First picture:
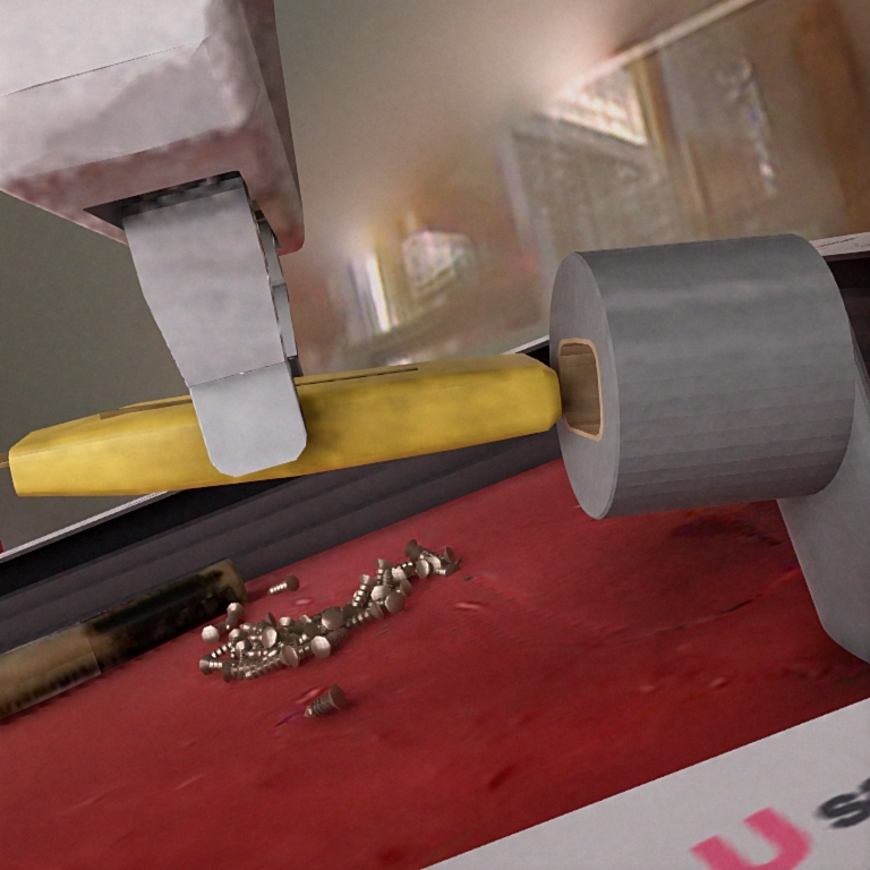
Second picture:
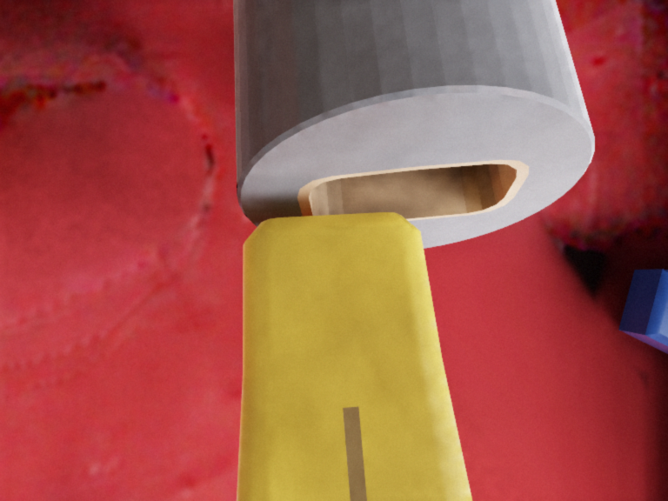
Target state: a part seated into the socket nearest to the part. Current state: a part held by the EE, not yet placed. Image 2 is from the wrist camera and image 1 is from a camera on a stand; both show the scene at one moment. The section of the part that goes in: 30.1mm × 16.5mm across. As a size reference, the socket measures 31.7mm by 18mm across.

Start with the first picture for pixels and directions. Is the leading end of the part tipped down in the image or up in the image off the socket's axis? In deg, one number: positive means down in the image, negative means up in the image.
-2.6

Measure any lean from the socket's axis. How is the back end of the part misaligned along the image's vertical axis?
Tilted down

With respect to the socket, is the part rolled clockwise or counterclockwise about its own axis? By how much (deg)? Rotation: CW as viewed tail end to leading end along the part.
Clockwise, 6.5°

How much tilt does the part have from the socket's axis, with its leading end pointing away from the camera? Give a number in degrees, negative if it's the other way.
-0.7

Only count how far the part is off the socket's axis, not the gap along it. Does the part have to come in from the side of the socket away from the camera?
Yes

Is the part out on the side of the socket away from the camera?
Yes

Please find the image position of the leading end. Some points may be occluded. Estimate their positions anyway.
(549, 388)

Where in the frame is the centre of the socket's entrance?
(578, 387)

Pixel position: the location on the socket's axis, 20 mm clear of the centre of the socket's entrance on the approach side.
(481, 397)

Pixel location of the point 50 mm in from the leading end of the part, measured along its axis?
(317, 422)

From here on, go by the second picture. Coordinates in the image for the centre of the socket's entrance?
(410, 197)

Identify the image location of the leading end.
(330, 225)

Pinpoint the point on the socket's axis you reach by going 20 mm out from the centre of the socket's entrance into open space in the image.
(427, 321)

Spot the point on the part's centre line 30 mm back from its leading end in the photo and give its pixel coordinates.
(346, 425)

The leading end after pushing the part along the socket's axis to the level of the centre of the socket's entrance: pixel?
(329, 206)

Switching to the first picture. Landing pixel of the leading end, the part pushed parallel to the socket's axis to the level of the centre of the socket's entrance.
(564, 386)
